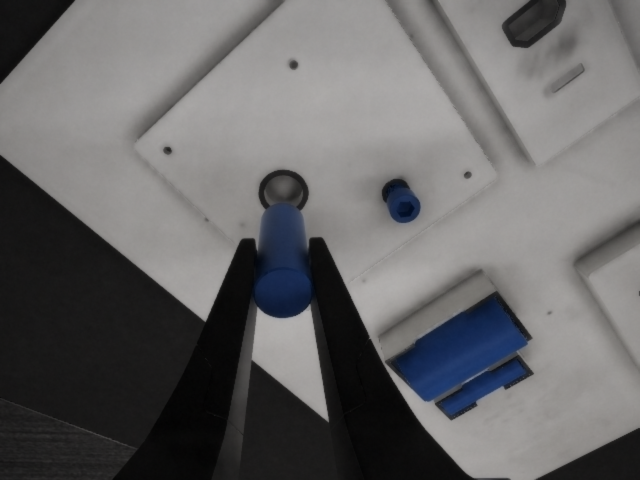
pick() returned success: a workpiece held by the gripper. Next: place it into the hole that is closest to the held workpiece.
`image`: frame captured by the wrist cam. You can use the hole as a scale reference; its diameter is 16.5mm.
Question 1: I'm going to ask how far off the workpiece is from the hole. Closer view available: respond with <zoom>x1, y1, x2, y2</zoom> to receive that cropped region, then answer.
<zoom>190, 160, 420, 390</zoom>
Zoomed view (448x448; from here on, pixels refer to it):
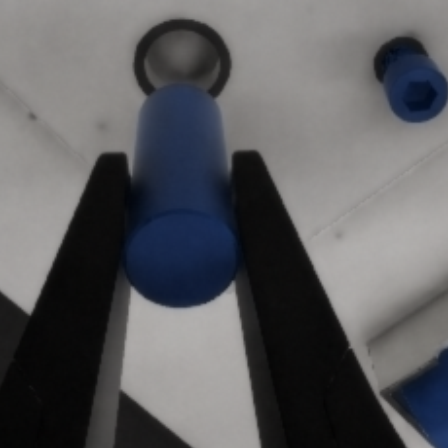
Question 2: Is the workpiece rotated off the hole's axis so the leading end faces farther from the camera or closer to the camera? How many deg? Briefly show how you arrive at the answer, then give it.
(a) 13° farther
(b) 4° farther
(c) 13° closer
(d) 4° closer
If it were straight, the workpiece would be seen about 26° from end-on
It's seen about 22° from end-on
Its tail end leans 26 - 22 = 4° closer to the camera, so its leading end points farther from the camera
Answer: b
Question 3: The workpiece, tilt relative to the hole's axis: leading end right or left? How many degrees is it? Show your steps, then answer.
Leading end at (180, 122)
50 mm back along its center line: (184, 259)
If it were straight, that would be at (176, 277)
The difference has a component of 7.9 px right
At about 7.26 px/mm, that's 7.9 / 7.26 = 1.1 mm
Its tail end leans asin(1.1 / 50) = 1° that way, so its leading end points left
Answer: 1° left
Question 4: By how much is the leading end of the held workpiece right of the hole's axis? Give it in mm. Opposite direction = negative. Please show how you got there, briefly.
Leading end at (180, 122), hole at (182, 65)
Gap along the axis ≈ 32.2 mm
Pushed straight in, it lands at (181, 59)
Its miss has a component of 0.7 px left
Scale that way ≈ 4.52 px/mm
Offset = 0.7 / 4.52 = 0.2 mm
Answer: -0.2
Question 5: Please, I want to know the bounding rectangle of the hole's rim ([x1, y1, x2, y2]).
[144, 30, 219, 100]
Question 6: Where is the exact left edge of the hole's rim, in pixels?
(144, 64)
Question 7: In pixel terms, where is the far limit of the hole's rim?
(181, 100)
